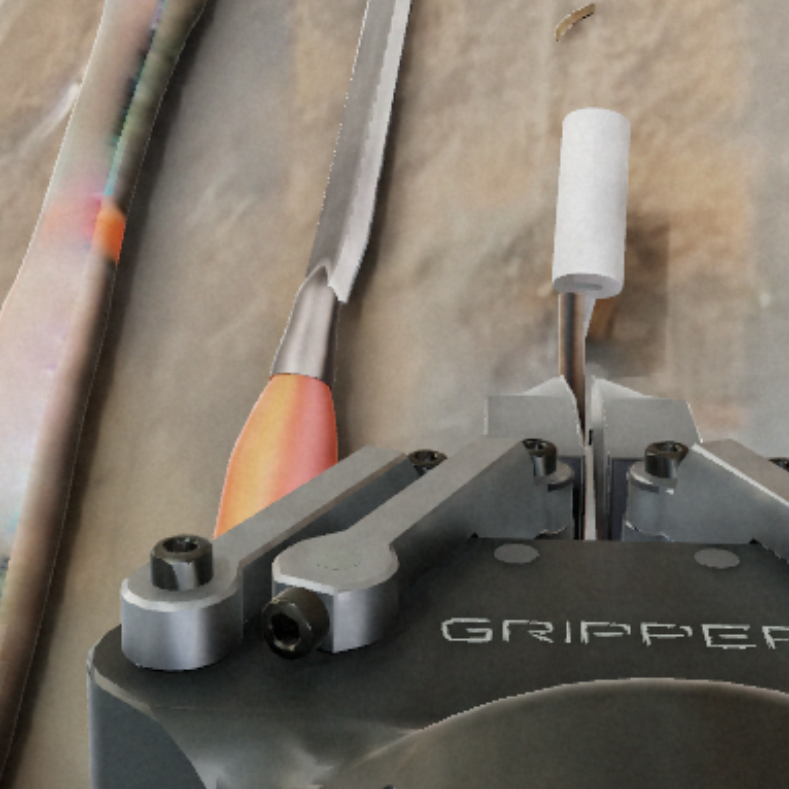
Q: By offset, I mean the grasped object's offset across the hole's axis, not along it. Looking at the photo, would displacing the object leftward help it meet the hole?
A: No

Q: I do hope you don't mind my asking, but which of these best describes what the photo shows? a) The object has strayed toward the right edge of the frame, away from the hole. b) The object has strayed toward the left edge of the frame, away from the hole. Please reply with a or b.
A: b

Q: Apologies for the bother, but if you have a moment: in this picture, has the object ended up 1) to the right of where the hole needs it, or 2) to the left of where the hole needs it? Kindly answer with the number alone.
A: 2

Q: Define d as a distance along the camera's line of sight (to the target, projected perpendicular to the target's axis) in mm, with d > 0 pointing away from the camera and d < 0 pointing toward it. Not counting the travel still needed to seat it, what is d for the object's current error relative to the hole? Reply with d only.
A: -5

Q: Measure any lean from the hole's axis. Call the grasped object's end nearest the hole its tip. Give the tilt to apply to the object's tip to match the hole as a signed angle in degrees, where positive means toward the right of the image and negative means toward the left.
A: +4°

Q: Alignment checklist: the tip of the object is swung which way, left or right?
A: left

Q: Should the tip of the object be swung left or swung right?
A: It should be swung right.
